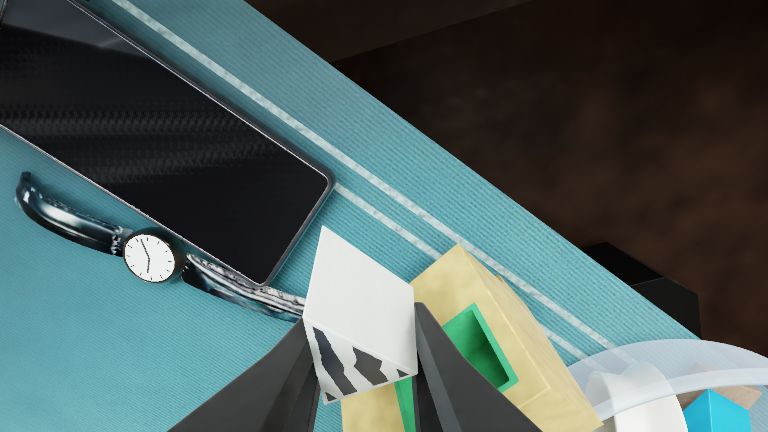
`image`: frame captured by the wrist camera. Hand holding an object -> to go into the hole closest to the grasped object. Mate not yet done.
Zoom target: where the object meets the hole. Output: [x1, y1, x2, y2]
[200, 62, 570, 432]
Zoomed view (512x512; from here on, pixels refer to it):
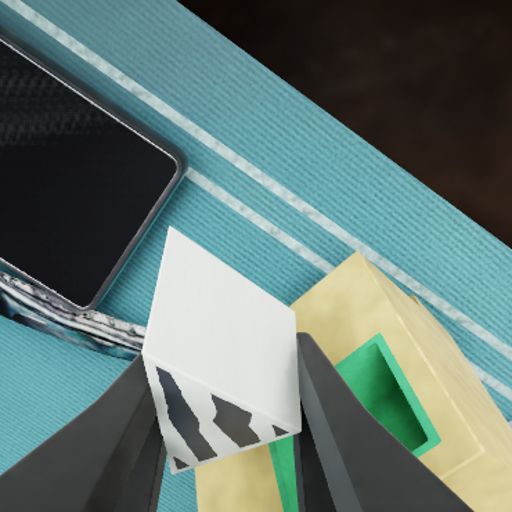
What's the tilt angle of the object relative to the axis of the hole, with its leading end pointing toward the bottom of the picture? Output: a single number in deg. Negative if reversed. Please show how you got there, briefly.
Leading end at (235, 392)
30 mm back along its center line: (136, 343)
If it were straight, that would be at (136, 343)
The difference has a component of 0.6 px toward the bottom of the picture
At about 5.01 px/mm, that's 0.6 / 5.01 = 0.1 mm
Its back end leans asin(0.1 / 30) = 0° that way
Answer: 0
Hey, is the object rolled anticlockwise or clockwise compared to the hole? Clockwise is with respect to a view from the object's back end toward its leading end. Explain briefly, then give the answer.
Across its leading end, its midline runs from (231, 456) to (237, 340)
Matched to the hole, that would run from (245, 449) to (226, 347)
So it's rolled about 16° clockwise
Answer: clockwise
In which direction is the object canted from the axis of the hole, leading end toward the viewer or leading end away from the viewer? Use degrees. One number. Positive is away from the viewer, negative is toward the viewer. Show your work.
Leading end at (235, 392)
30 mm back along its center line: (136, 343)
If it were straight, that would be at (136, 343)
The difference has a component of 0.1 px away from the viewer
At about 2.1 px/mm, that's 0.1 / 2.1 = 0.0 mm
Its back end leans asin(0.0 / 30) = 0° that way
Answer: 0
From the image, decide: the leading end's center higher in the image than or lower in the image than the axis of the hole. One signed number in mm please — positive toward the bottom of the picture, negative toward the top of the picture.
3.7
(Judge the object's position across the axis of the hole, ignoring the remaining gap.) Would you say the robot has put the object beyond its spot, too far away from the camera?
Yes
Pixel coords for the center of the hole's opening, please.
(338, 429)
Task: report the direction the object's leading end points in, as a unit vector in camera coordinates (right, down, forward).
[0.68, 0.54, 0.50]
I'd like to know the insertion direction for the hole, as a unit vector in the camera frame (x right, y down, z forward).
[0.67, 0.55, 0.50]
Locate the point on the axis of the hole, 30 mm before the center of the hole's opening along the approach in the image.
(263, 389)
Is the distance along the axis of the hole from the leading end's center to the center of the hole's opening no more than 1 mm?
no
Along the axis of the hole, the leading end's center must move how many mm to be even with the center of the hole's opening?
30.5 mm
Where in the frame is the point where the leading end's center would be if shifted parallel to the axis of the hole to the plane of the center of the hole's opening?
(311, 431)
